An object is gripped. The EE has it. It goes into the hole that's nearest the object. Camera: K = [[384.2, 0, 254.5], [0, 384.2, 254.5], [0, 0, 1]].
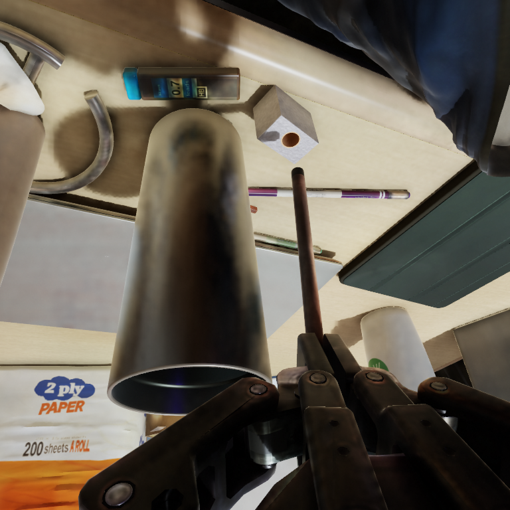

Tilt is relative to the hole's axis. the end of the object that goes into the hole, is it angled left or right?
right
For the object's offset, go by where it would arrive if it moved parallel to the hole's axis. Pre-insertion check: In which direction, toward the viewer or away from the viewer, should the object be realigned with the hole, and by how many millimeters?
Away from the viewer, 4.4 mm
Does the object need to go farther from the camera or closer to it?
Farther from the camera, by 4.4 mm.
